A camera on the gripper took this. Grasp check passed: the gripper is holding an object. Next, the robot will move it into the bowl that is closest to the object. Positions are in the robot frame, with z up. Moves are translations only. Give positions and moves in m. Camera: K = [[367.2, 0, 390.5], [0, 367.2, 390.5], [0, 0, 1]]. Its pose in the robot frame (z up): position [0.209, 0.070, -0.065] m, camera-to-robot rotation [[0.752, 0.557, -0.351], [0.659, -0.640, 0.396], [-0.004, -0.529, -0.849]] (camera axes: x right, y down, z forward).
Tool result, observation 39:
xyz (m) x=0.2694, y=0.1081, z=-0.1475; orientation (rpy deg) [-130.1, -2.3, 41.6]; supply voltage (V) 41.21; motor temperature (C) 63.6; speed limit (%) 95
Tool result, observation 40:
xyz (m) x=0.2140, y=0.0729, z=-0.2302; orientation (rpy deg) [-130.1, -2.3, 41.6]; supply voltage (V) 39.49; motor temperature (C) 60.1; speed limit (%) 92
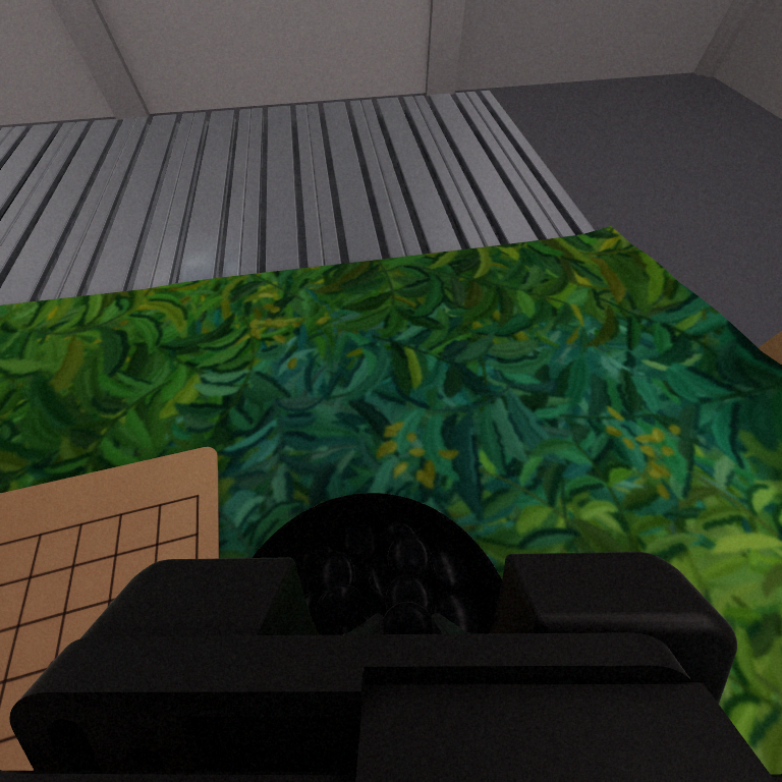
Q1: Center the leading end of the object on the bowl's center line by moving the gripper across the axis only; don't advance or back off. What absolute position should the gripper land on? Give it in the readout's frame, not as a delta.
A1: x=0.2054, y=0.0580, z=-0.2302
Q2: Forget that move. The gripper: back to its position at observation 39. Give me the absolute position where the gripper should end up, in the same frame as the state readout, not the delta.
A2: x=0.2694, y=0.1081, z=-0.1475
